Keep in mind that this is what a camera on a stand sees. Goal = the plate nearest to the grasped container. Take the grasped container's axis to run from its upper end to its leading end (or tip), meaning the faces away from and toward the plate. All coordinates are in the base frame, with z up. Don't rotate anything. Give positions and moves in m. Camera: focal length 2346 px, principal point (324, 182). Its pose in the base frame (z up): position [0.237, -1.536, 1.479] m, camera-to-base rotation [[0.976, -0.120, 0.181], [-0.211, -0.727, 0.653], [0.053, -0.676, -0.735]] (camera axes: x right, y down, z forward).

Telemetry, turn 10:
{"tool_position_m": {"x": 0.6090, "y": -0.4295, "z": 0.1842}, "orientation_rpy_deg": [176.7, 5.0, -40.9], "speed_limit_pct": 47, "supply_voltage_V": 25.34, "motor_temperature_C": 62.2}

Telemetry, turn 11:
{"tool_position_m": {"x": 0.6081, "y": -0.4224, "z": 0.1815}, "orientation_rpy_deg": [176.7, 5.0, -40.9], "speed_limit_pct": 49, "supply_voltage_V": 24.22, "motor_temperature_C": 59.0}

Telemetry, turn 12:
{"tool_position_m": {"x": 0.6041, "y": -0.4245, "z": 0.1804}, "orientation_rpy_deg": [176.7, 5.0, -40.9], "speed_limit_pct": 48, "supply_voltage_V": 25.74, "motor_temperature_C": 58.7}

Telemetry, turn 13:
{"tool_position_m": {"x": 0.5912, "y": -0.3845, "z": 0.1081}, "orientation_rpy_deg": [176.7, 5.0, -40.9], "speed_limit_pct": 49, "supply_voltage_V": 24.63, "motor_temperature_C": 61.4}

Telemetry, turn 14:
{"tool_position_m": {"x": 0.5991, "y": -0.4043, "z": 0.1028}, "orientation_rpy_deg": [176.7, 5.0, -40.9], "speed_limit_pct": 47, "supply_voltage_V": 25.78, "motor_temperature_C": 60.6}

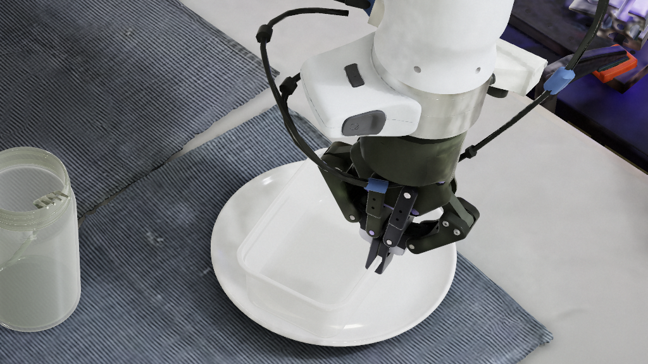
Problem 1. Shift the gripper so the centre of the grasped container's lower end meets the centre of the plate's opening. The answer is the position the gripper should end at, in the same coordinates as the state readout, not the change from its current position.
{"x": 0.6104, "y": -0.3790, "z": 0.0949}
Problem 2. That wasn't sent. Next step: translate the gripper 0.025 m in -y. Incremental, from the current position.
{"x": 0.0000, "y": -0.0250, "z": 0.0000}
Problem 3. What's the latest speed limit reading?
47%
